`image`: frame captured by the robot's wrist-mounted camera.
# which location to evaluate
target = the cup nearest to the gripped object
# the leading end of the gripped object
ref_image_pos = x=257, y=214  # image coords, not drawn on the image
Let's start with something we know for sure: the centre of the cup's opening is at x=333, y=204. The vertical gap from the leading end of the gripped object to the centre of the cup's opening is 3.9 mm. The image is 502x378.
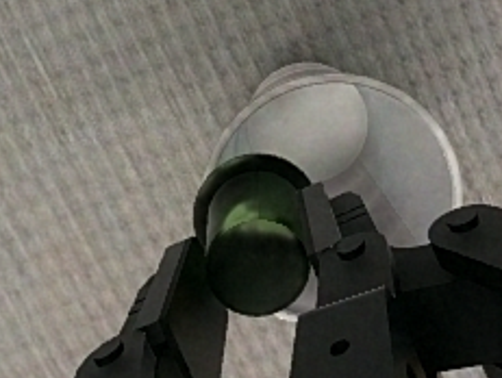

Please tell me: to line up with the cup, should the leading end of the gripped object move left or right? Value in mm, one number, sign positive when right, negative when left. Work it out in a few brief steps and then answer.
Leading end at x=257, y=214, cup at x=333, y=204
Gap along the axis ≈ 3.9 mm
Pushed straight in, it lands at x=256, y=208
Its miss has a component of 75.9 px left
Scale that way ≈ 3.6 px/mm
Offset = 75.9 / 3.6 = 21.1 mm
Final answer: 21.1
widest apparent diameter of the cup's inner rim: 245 px
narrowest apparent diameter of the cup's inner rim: 233 px
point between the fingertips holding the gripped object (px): x=261, y=261
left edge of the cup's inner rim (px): x=211, y=226
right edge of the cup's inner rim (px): x=452, y=181
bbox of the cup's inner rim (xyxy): [210, 83, 452, 320]
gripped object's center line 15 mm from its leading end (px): x=257, y=240
